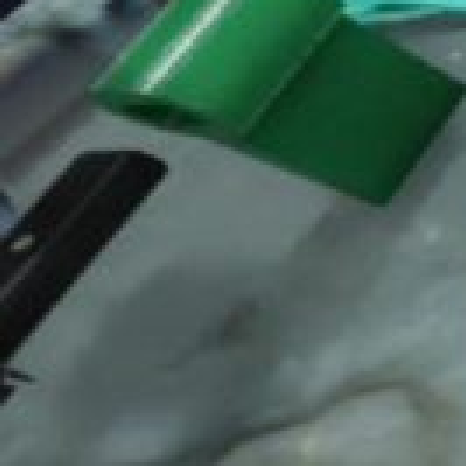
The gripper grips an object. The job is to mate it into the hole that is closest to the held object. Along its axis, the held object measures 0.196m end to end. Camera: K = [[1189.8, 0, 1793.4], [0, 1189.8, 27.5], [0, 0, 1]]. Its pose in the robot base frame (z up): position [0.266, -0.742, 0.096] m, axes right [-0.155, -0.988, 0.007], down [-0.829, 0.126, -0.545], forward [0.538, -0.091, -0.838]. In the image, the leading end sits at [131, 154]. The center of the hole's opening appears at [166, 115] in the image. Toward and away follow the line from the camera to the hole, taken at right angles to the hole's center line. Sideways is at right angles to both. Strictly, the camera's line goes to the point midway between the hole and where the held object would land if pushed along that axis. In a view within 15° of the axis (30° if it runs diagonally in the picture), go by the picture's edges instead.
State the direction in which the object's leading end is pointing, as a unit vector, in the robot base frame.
[0.99, -0.15, -0.02]
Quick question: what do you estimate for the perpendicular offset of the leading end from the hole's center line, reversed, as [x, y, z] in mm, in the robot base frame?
[-0.1, -0.5, 0.1]
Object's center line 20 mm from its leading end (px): [75, 218]
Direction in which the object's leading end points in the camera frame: [0.00, -0.83, 0.56]
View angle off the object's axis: 74 degrees
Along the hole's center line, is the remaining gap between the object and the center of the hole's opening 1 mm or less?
No
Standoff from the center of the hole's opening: 12.4 mm
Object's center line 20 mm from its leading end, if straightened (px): [75, 219]
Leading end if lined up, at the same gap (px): [133, 154]
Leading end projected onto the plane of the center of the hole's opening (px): [164, 115]
